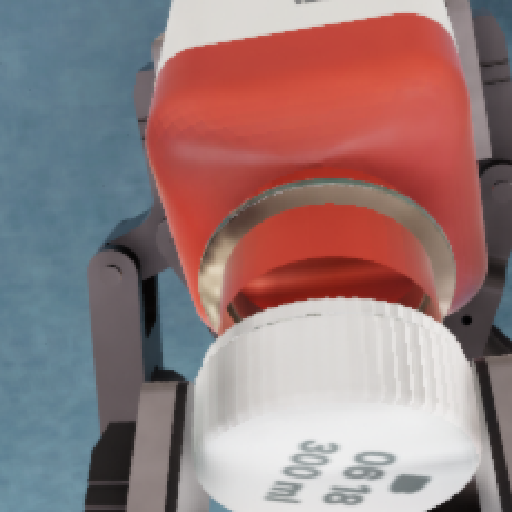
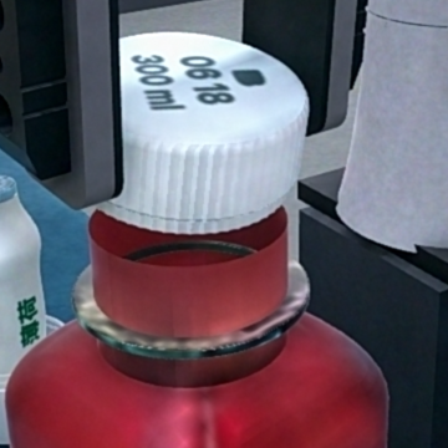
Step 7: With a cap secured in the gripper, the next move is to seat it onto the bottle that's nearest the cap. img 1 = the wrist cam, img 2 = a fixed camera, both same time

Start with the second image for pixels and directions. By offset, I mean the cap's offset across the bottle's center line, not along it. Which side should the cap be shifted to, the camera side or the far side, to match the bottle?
The camera side, 1.9 mm.

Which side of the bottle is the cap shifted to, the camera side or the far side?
The far side, 1.9 mm.

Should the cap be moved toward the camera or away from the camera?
toward the camera

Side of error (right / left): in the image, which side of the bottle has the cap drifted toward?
Left

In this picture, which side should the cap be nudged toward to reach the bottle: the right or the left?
It should be nudged toward the right.

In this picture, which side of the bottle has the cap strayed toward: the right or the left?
It has strayed toward the left.

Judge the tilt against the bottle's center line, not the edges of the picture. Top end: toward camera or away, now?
toward

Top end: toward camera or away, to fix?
away

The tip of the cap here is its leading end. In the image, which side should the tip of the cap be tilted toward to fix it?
Right

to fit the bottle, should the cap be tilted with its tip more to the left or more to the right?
right

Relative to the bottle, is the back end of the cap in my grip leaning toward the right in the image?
Yes
